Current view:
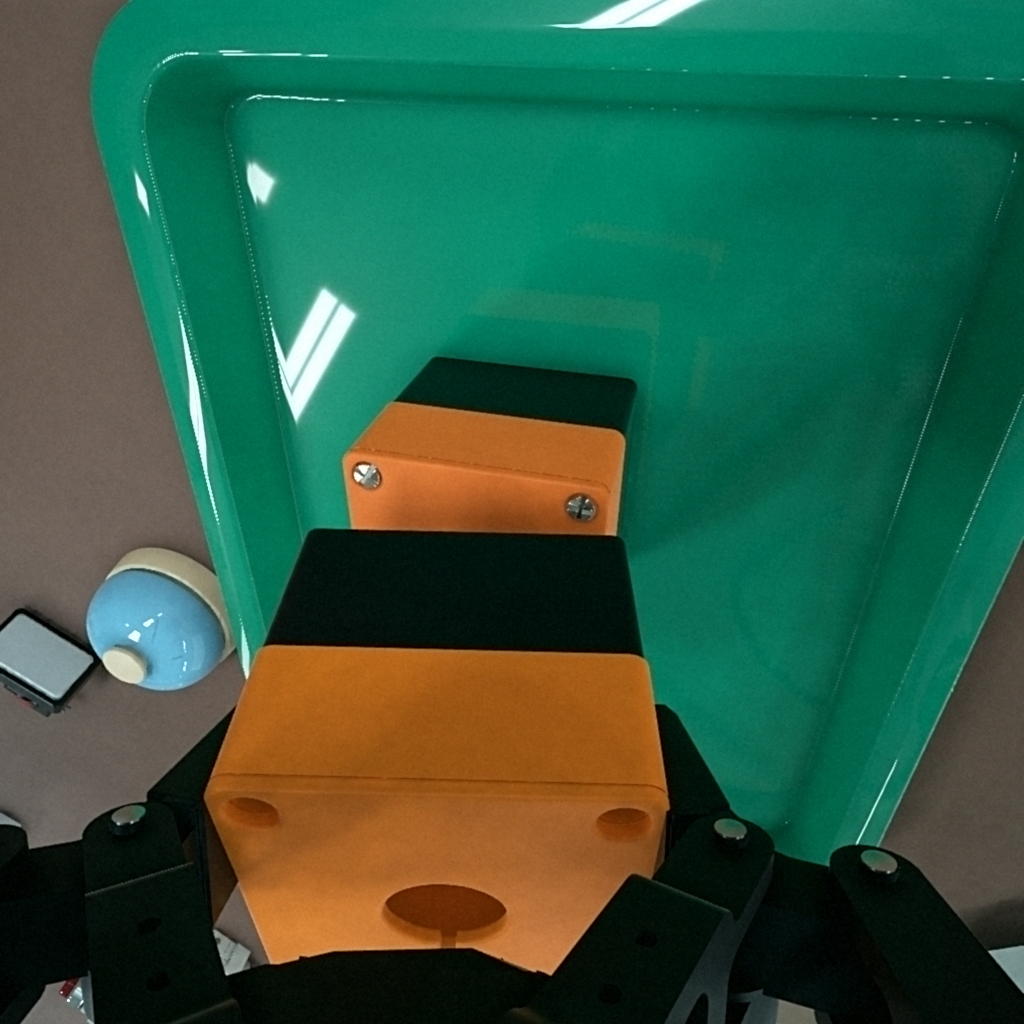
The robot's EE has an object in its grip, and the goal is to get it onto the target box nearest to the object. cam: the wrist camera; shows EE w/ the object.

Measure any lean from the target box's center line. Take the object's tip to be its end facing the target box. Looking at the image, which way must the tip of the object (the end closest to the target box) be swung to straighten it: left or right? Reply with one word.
right
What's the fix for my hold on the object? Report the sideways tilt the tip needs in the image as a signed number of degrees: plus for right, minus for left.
13°
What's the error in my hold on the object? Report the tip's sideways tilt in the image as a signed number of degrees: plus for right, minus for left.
-13°
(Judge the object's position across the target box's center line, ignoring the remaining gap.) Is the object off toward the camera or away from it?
toward
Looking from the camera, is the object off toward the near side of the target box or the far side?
Near side
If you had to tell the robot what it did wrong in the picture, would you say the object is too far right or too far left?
I'd say it's too far right.
